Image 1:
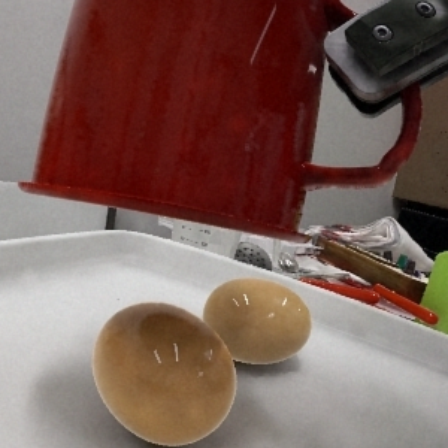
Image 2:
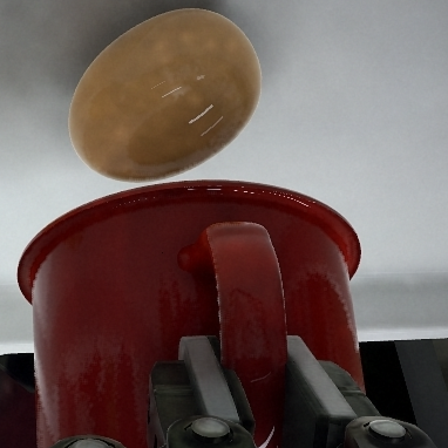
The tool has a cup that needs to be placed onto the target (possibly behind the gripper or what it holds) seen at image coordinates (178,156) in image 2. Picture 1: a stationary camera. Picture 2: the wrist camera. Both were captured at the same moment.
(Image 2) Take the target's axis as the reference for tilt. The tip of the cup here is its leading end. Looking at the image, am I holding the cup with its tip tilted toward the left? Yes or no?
No
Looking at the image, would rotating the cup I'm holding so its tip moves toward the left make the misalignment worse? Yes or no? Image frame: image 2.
No
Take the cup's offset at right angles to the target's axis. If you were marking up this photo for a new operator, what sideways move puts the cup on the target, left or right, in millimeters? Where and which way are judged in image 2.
Right, 3.4 mm
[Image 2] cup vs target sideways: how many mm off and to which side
3.4 mm, left
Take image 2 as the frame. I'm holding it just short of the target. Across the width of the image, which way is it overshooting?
To the left.
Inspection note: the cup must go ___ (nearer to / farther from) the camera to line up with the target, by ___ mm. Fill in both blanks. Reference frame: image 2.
Nearer to, 9.3 mm
